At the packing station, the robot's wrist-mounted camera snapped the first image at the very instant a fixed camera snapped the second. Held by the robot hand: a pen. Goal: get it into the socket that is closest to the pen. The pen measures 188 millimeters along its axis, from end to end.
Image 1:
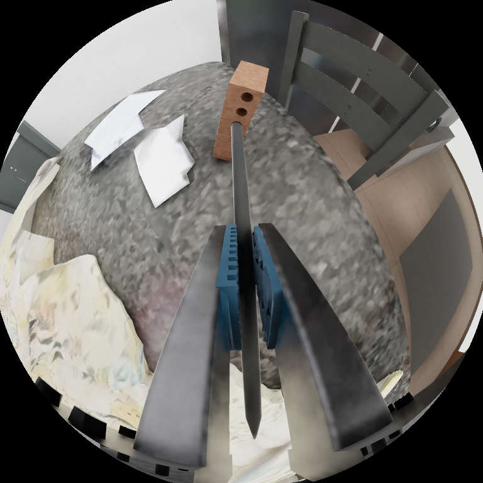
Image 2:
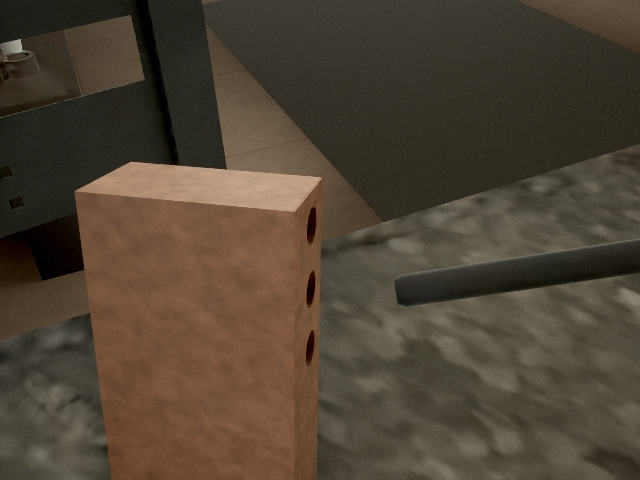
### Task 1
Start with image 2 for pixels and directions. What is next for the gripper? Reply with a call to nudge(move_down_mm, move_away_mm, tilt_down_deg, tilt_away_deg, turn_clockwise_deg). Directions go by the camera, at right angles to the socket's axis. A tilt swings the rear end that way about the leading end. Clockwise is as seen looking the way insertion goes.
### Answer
nudge(1.6, 1.8, 15, -4, 0)
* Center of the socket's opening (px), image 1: (241, 112)
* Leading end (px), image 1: (236, 125)
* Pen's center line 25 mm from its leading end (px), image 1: (237, 147)
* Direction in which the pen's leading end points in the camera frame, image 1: [-0.05, -0.95, 0.31]
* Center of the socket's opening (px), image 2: (311, 289)
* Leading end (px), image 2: (395, 292)
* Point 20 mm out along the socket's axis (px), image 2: (395, 299)
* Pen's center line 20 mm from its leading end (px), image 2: (485, 278)
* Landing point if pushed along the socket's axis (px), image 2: (310, 282)
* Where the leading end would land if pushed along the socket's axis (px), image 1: (241, 109)
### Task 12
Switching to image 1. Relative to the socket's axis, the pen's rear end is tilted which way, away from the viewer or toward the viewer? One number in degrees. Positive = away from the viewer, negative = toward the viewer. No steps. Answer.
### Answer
-12
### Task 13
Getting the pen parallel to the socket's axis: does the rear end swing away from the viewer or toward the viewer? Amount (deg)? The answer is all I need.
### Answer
12 deg away
